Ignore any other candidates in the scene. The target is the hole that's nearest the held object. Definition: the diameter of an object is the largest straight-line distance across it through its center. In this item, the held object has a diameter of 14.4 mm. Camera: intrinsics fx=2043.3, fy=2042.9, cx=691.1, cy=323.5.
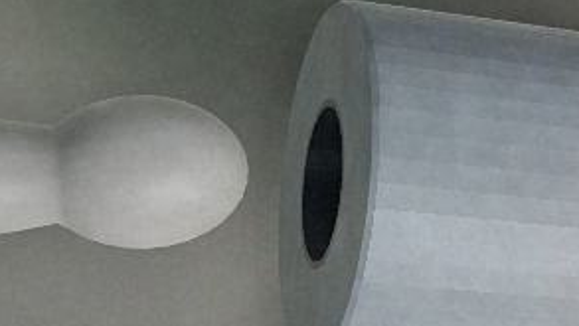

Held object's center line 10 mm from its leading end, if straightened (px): (140, 157)
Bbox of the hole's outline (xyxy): [302, 106, 342, 261]
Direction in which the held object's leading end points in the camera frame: [0.99, -0.05, 0.16]
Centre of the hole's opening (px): (321, 184)

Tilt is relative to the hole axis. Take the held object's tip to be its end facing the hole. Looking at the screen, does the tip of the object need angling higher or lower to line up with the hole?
Lower

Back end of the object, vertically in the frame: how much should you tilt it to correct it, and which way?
8°, up
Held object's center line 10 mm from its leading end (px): (139, 172)
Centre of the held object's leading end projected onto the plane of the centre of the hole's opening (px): (329, 176)

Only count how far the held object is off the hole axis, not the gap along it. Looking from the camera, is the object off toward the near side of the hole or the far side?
Near side

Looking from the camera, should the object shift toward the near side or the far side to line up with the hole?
Far side
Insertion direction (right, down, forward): [0.91, 0.07, 0.41]

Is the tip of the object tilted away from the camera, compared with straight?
No

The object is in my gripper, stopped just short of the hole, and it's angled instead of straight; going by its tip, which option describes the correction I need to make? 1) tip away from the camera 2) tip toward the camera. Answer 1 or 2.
1
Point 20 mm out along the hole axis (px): (111, 162)
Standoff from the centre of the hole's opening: 7.8 mm

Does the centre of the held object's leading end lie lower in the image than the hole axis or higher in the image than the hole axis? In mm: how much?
0.8 mm higher

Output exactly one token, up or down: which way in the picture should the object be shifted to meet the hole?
down
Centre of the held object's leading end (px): (248, 168)
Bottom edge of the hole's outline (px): (314, 261)
